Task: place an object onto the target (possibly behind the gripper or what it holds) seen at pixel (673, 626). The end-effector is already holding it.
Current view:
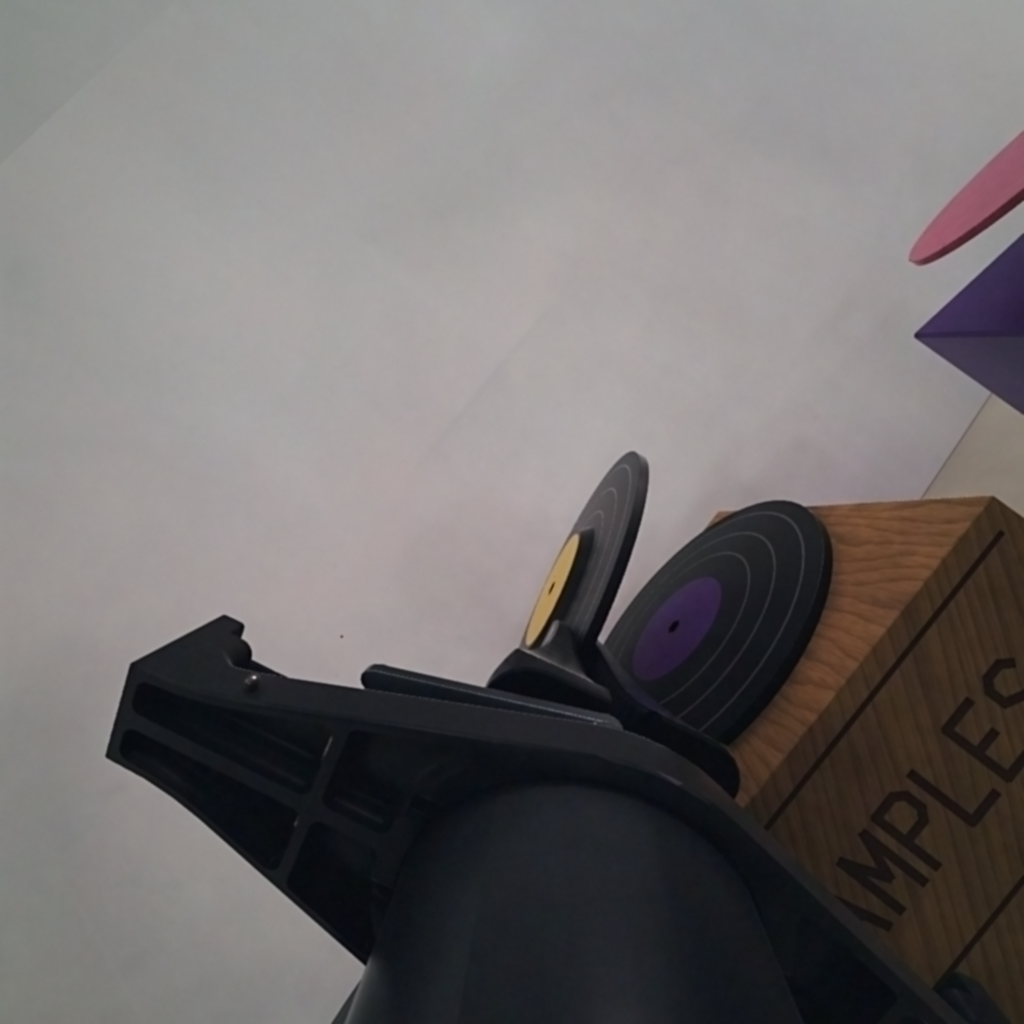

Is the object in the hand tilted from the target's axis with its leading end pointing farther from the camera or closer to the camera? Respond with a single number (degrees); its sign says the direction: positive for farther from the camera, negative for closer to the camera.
1

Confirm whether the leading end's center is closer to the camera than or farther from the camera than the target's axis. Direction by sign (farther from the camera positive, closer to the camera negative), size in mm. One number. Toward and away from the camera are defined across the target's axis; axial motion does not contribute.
5.4

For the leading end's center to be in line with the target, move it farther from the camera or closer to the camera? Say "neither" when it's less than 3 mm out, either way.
Closer

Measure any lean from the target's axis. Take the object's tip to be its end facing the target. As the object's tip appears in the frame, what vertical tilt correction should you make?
Tip tilted down

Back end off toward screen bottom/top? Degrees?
Toward screen bottom, 13°
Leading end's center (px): (568, 596)
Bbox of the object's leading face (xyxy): [502, 455, 648, 762]
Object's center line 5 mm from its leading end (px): (559, 591)
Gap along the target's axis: 46.2 mm
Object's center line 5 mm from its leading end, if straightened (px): (560, 589)
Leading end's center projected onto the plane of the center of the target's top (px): (644, 656)
